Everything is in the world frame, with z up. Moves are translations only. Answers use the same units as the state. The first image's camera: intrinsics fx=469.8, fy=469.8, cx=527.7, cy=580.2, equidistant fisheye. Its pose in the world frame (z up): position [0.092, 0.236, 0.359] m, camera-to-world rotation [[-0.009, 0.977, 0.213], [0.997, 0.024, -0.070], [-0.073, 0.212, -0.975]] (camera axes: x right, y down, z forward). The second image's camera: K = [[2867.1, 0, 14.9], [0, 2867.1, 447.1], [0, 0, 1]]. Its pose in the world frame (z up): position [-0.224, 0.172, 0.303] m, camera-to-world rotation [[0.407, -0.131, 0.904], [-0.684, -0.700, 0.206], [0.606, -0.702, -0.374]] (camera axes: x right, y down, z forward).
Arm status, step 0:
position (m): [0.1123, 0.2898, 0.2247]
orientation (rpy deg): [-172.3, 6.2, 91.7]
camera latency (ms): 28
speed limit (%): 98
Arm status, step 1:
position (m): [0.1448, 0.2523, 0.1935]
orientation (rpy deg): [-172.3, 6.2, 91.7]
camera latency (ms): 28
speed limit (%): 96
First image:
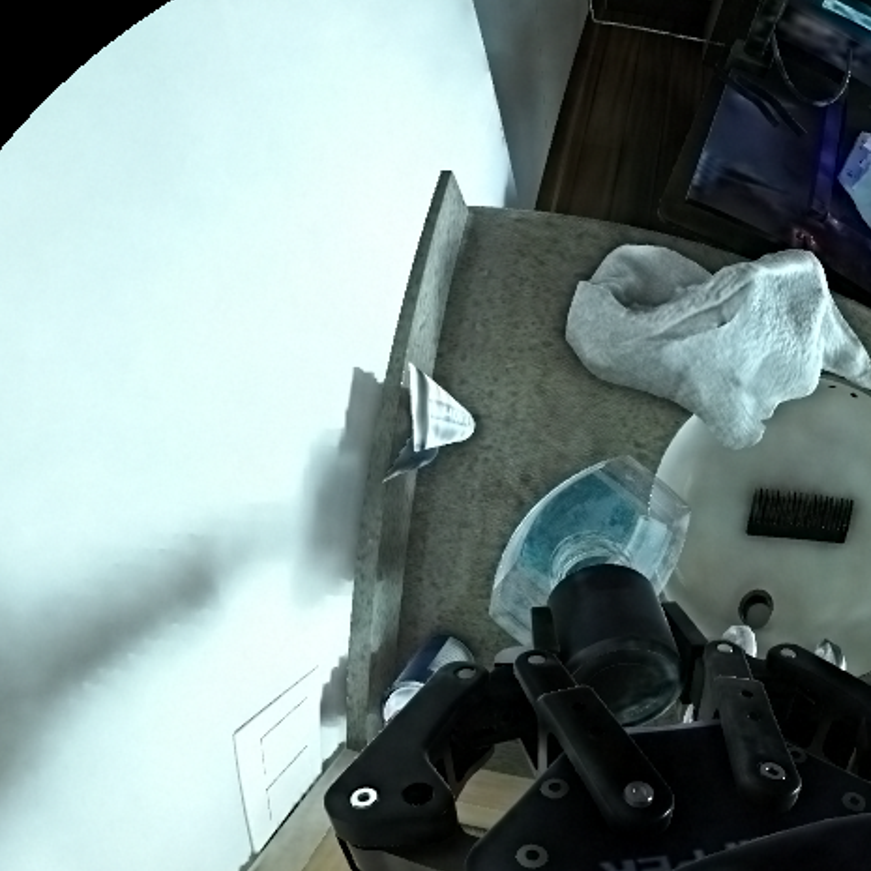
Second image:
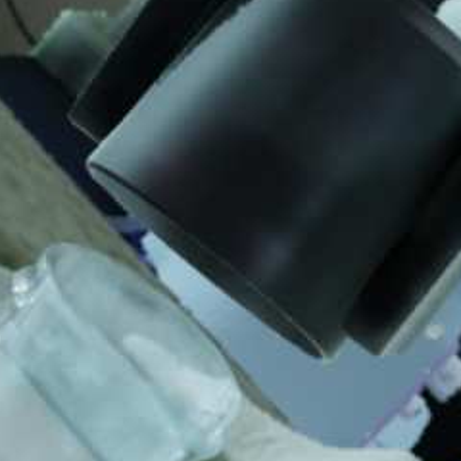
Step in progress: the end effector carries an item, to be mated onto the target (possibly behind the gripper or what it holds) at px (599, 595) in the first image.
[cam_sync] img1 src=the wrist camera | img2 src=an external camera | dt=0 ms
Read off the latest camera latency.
28 ms

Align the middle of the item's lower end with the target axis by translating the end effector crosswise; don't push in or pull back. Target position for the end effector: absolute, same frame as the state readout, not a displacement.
[0.1417, 0.2519, 0.1935]

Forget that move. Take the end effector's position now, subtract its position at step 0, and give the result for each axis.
[0.0325, -0.0375, -0.0312]

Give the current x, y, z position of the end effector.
[0.1448, 0.2523, 0.1935]
